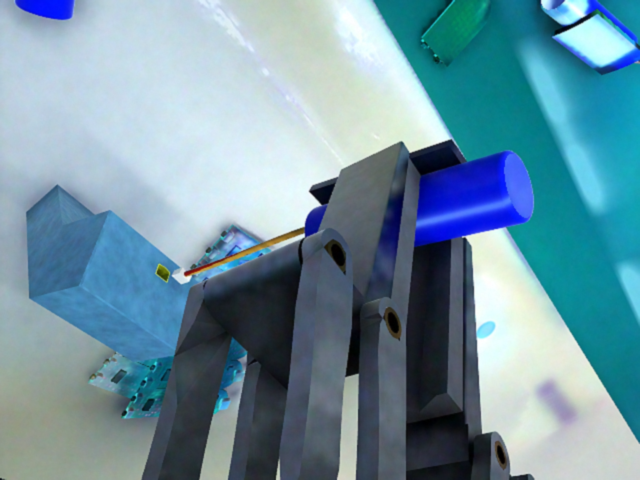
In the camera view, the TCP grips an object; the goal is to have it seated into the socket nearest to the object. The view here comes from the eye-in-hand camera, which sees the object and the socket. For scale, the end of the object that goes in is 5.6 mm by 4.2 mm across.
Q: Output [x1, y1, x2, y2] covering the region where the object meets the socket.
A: [130, 220, 270, 360]
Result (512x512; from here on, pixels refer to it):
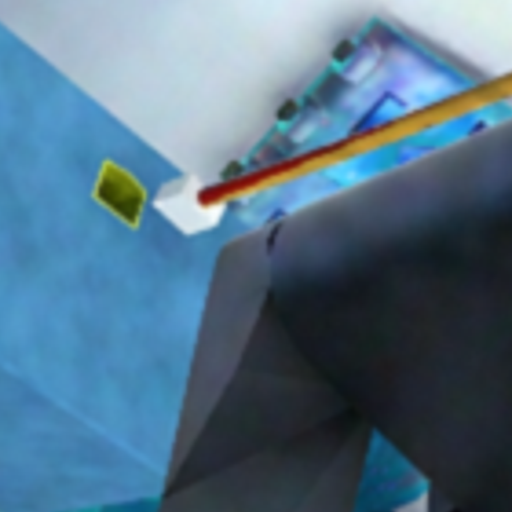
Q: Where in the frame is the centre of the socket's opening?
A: [121, 192]
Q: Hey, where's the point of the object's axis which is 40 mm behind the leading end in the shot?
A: [417, 145]
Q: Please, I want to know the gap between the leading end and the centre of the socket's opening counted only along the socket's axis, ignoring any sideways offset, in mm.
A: 5.5 mm
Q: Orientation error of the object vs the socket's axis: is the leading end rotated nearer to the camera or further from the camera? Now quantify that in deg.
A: Further, 12°
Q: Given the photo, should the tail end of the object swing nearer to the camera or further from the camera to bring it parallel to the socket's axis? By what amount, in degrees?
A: Further, 12°
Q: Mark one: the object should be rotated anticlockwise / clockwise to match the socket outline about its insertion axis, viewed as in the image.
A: anticlockwise
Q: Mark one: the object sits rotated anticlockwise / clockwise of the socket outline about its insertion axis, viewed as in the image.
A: clockwise
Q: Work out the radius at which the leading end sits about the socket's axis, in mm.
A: 3.5 mm
